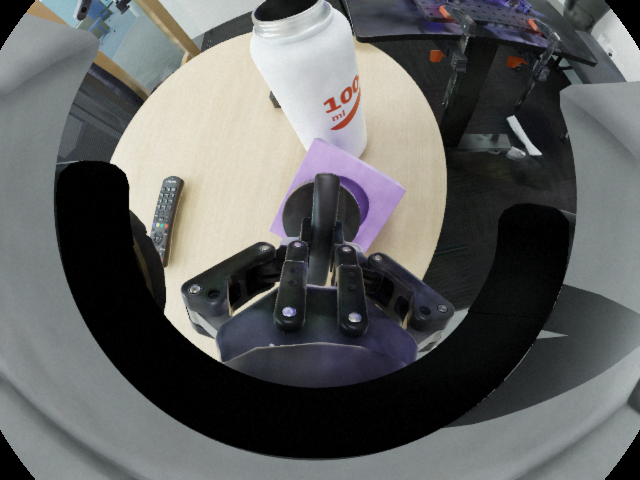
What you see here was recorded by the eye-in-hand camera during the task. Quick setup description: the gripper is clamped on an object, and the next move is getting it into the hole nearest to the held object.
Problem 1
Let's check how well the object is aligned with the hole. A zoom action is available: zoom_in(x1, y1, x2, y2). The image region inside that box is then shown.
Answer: zoom_in(240, 120, 400, 280)
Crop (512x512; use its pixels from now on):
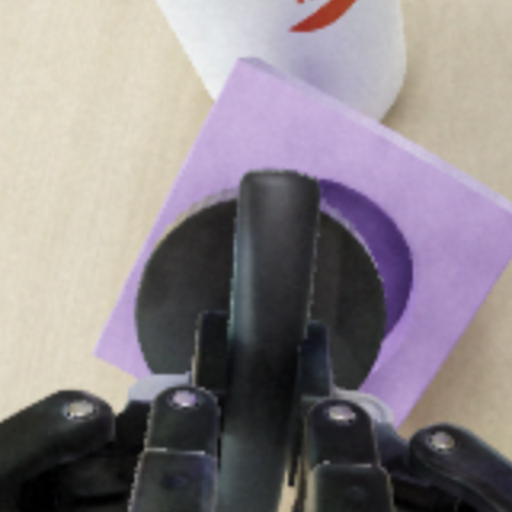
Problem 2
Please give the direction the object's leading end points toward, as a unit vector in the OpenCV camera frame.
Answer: [0.01, -0.41, 0.91]
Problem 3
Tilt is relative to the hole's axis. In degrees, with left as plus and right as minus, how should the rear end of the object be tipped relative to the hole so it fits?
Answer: +6°
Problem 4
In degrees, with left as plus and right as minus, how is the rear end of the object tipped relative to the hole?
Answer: -6°
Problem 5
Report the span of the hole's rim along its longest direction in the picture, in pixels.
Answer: 227
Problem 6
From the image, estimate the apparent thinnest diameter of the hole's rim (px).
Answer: 215
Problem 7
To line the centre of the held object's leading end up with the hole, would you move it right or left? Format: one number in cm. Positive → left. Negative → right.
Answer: -1.11
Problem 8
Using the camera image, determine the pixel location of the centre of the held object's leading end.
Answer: (260, 297)
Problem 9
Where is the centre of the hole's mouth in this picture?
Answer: (302, 289)
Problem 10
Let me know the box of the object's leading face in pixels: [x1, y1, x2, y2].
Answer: [143, 182, 377, 403]
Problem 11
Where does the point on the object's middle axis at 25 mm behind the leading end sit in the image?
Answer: (260, 327)
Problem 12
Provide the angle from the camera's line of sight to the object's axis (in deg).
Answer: 18
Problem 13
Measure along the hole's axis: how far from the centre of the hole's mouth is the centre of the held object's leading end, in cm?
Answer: Can't tell exactly from this far: roughly 0.60 to 3.20 cm. A closer look would settle it.
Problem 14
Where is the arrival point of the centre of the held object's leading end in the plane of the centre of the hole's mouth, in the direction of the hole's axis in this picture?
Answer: (265, 284)
